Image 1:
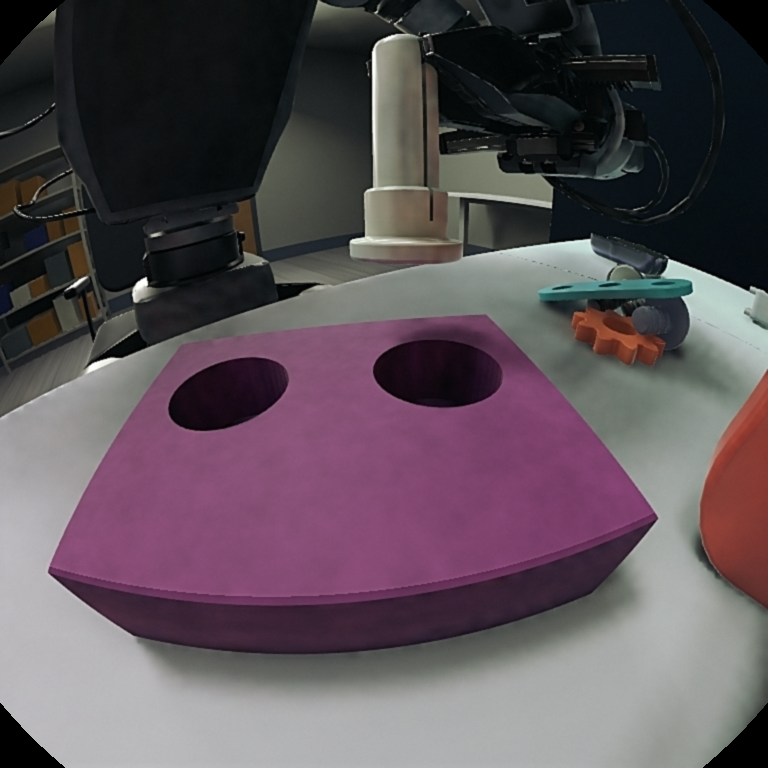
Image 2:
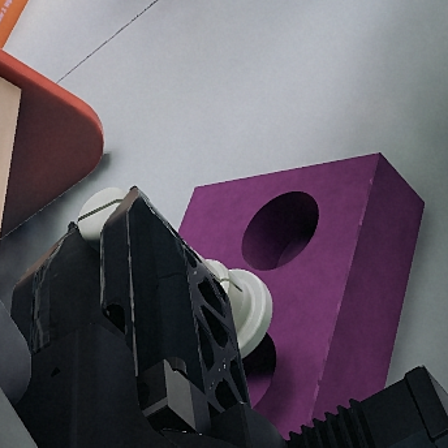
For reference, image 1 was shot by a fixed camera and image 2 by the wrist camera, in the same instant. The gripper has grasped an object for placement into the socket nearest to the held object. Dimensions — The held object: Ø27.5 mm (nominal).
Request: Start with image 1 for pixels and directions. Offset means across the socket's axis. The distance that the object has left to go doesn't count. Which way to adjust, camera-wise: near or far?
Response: Near.
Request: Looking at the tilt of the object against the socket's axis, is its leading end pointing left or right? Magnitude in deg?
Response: left, 1°
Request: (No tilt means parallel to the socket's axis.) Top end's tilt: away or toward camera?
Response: away
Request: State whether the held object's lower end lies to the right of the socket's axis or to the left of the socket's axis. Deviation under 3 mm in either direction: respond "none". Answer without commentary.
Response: left
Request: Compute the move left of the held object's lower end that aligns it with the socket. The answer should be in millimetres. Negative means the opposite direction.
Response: -8
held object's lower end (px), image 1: (406, 260)
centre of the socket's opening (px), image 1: (438, 368)
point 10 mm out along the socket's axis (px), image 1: (440, 329)
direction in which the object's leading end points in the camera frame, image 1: [0.01, 0.89, 0.46]
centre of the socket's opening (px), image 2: (233, 372)
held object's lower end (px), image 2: (232, 321)
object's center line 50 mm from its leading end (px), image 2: (119, 228)
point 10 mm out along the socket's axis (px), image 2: (213, 357)
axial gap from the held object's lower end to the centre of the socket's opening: 22 mm
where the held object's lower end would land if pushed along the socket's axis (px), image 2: (279, 358)
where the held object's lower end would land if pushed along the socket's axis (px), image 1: (406, 340)
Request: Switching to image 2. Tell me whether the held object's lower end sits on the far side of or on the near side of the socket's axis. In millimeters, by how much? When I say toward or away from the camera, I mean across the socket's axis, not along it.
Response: near side, 12 mm
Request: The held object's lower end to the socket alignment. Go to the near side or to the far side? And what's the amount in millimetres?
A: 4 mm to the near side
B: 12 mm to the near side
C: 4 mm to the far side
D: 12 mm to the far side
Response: D
